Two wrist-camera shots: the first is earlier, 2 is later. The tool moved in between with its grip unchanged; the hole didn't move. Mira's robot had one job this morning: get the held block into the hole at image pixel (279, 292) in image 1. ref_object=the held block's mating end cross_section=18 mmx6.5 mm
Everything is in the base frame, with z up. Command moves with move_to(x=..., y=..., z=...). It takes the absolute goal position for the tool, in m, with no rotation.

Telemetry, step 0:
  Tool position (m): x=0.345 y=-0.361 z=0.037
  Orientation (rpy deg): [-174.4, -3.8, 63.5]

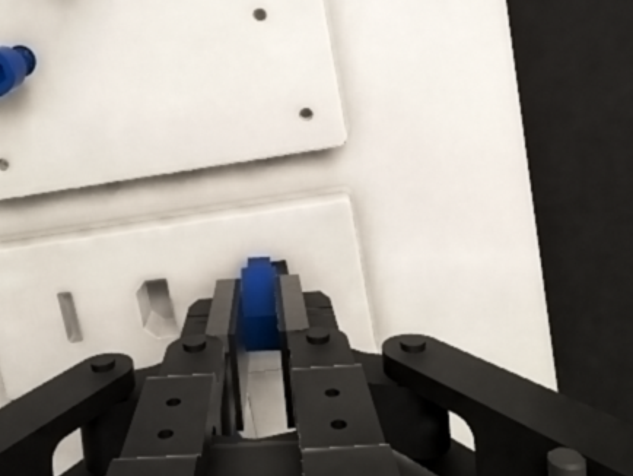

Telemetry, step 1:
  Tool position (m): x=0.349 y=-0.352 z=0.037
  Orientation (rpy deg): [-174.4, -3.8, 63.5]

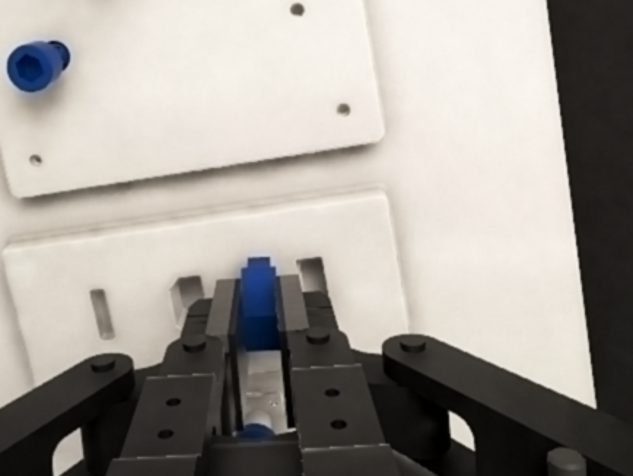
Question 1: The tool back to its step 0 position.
move_to(x=0.345, y=-0.361, z=0.037)

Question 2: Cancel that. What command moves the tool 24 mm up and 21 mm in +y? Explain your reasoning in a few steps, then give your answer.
Now at x=0.349 y=-0.352 z=0.037
Move by x=0.000 y=0.021 z=0.024
x: 0.349 + 0.000 = 0.349
y: -0.352 + 0.021 = -0.331
z: 0.037 + 0.024 = 0.061
Final answer: move_to(x=0.349, y=-0.331, z=0.061)
